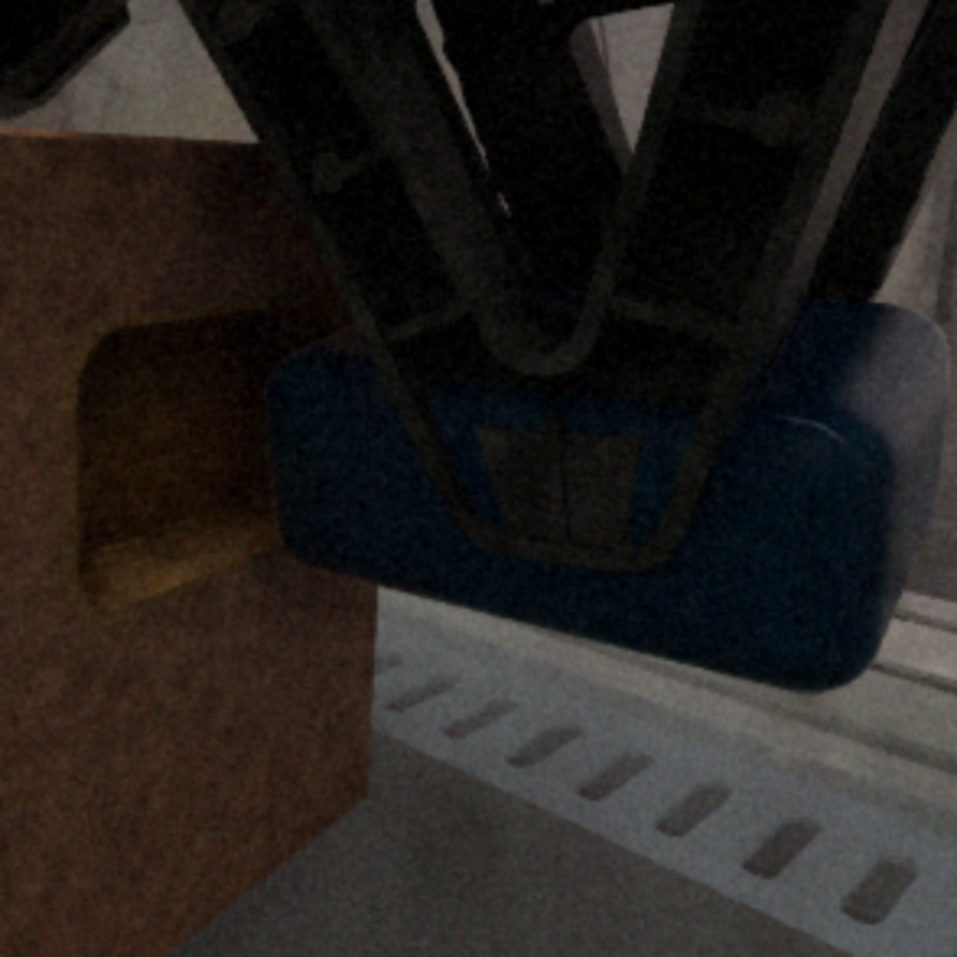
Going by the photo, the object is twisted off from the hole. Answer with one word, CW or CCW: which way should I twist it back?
CW

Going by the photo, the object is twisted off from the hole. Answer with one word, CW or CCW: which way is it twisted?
CCW

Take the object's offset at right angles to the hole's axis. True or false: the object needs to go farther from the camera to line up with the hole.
False

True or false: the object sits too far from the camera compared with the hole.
True

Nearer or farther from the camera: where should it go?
nearer

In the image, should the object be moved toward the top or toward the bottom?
Bottom
